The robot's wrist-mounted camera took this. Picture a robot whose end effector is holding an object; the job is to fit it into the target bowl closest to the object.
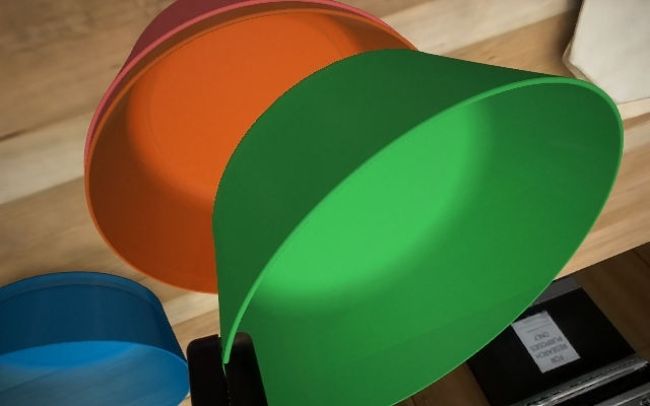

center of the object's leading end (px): [352, 189]
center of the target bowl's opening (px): [286, 187]
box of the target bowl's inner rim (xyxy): [90, 12, 441, 291]
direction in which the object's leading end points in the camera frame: [-0.47, -0.60, 0.65]
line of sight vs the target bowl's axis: 46°
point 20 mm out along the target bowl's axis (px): [303, 230]
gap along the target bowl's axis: 9 mm
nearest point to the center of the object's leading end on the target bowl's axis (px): [293, 204]
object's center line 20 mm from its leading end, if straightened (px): [376, 233]

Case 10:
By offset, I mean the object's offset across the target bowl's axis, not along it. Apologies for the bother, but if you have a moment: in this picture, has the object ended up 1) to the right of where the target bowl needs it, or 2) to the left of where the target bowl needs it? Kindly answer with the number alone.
1

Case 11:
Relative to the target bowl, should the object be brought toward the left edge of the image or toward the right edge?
It should be brought toward the left edge.

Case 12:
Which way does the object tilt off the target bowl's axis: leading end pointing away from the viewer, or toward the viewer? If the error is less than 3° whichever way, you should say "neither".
neither

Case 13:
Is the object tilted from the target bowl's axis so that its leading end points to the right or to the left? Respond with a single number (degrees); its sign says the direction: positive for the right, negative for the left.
-10

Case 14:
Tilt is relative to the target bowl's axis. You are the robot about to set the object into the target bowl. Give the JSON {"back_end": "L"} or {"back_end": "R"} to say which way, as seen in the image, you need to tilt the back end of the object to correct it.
{"back_end": "L"}
